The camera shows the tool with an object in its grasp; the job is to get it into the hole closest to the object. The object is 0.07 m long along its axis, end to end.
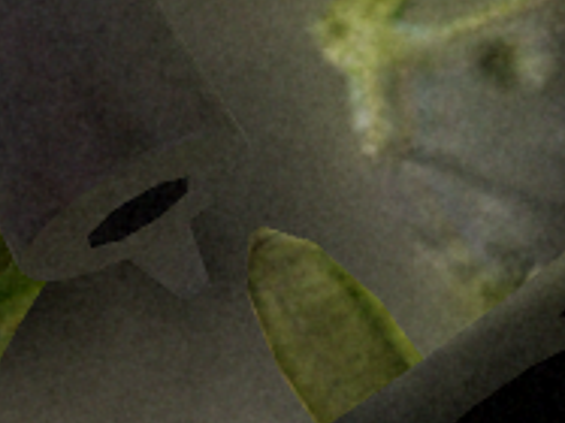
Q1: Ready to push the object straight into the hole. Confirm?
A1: Not yet. Shift the object 10.2 mm left and 2.6 mm to the far side. Then guide it straight in.
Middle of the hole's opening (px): (138, 213)
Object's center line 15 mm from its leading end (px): (333, 343)
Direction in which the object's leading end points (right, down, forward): [-0.57, -0.75, 0.34]
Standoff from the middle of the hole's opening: 9.6 mm
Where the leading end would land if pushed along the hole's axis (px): (210, 162)
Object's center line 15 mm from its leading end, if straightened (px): (330, 344)
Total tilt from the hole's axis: 2 degrees
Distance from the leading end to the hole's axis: 10.5 mm
